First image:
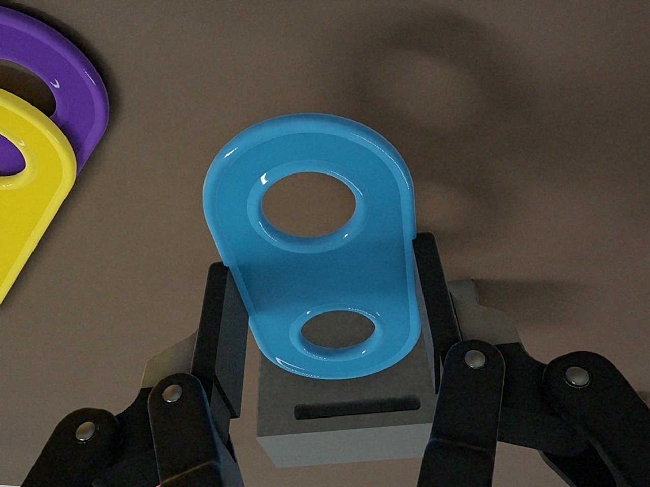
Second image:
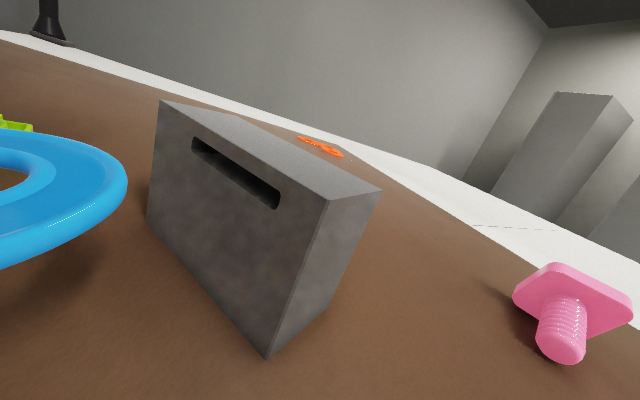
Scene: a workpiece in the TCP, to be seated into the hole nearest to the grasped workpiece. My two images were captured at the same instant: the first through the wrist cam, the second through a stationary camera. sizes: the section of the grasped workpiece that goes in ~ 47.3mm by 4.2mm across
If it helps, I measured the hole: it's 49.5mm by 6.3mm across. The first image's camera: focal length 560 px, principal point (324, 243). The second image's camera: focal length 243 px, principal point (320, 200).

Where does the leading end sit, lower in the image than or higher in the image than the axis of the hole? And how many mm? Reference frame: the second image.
Higher, 0.4 mm

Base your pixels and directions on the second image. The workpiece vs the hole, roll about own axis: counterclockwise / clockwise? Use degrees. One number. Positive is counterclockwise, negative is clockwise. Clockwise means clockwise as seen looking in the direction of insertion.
1

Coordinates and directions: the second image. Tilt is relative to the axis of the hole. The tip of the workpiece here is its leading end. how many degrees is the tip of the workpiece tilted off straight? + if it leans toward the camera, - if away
+2°

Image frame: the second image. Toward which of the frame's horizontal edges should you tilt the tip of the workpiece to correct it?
Toward the bottom edge

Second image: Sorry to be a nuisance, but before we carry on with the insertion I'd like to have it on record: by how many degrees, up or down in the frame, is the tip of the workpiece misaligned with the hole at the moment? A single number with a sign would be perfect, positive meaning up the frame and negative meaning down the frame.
+7°
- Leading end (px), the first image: (348, 374)
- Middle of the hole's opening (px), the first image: (356, 407)
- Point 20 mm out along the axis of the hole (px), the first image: (350, 386)
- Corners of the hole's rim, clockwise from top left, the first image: (293, 404), (419, 393), (421, 409), (293, 420)
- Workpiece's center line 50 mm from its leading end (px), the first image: (325, 280)
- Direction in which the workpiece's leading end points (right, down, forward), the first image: [0.16, 0.70, 0.70]
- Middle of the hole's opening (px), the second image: (229, 168)
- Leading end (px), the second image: (120, 166)
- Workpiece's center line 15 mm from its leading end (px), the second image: (23, 174)
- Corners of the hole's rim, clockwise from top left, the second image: (193, 134), (282, 193), (276, 212), (190, 150)
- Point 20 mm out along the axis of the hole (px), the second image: (166, 168)
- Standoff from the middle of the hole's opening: 30.0 mm
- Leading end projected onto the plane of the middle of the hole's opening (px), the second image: (229, 167)
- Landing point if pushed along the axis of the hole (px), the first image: (357, 407)
